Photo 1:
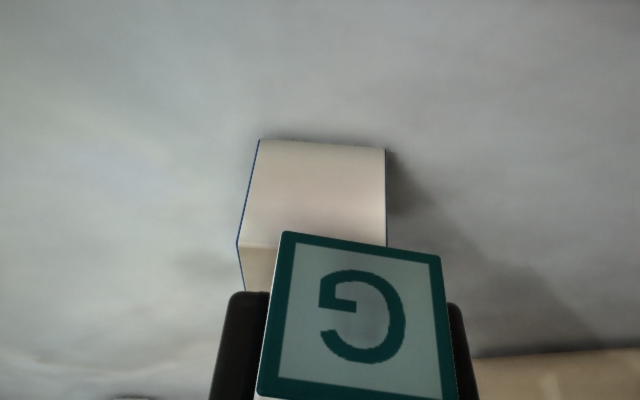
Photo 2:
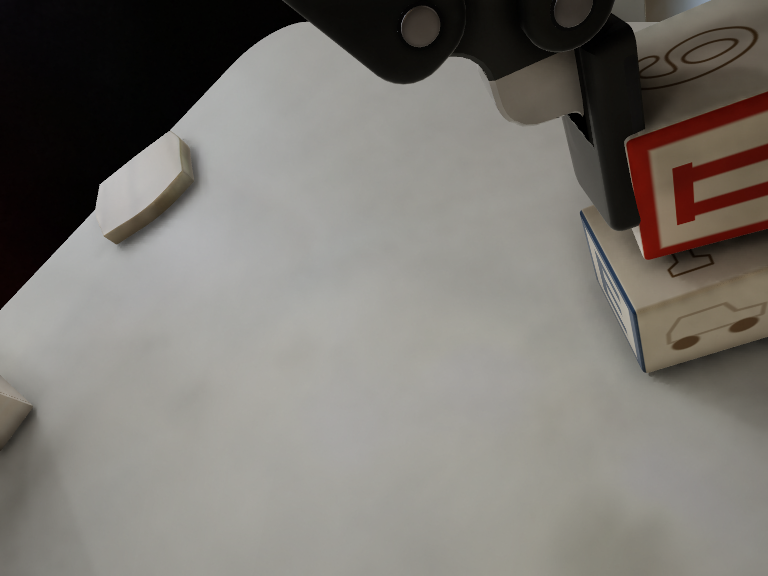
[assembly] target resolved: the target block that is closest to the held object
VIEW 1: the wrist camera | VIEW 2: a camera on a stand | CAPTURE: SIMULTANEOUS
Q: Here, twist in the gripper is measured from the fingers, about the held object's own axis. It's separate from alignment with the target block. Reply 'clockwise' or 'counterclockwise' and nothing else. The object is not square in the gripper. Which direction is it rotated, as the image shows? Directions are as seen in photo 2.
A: clockwise
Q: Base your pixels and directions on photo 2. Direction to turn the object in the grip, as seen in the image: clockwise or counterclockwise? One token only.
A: counterclockwise
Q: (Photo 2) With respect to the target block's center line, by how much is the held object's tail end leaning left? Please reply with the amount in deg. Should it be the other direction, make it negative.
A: 2
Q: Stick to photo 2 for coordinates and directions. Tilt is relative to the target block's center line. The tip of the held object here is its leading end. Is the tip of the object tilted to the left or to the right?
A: The tip is tilted to the right.
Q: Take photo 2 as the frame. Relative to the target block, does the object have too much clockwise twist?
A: Yes.
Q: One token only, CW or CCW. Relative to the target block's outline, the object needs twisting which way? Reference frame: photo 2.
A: CCW
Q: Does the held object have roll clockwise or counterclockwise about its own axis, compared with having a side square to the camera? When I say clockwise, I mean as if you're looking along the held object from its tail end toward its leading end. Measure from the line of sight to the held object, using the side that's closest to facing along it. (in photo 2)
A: Counterclockwise
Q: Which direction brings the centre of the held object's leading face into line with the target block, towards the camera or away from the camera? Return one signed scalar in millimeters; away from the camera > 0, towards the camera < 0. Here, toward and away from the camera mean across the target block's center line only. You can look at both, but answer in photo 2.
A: -9
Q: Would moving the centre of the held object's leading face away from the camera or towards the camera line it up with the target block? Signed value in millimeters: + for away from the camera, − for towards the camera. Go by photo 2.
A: -9
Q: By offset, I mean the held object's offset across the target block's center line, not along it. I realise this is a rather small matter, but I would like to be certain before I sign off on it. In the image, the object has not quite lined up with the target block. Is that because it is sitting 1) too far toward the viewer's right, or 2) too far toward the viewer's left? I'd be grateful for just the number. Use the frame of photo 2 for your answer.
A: 1
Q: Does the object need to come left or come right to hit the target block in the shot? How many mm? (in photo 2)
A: Left, 4 mm
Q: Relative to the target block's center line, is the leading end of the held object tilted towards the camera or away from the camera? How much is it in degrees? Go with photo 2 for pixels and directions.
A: Towards, 5°
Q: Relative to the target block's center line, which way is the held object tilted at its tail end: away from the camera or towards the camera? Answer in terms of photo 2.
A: Away
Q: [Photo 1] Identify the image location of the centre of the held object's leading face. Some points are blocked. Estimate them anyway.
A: (346, 284)
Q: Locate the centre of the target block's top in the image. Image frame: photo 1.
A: (309, 287)
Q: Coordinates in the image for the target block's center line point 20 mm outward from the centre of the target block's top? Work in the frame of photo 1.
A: (300, 381)
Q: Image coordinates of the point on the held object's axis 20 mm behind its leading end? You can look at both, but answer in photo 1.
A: (342, 380)
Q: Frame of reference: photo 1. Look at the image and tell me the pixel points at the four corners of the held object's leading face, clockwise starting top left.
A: (282, 227), (442, 253), (396, 329), (267, 310)
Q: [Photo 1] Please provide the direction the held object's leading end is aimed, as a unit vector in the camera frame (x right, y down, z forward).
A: [0.07, -0.73, 0.68]
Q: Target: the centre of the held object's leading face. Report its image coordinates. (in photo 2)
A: (703, 187)
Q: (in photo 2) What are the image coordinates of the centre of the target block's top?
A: (678, 228)
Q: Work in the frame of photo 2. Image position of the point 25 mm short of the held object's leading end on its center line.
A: (700, 80)
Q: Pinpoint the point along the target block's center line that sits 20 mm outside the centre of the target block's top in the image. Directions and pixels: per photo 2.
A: (676, 158)
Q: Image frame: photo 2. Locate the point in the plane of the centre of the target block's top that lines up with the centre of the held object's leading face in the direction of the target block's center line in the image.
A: (703, 193)
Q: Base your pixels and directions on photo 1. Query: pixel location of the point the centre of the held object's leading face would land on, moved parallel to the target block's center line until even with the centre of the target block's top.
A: (346, 277)
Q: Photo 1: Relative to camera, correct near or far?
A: Far
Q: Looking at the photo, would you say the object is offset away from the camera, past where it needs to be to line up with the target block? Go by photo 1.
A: No
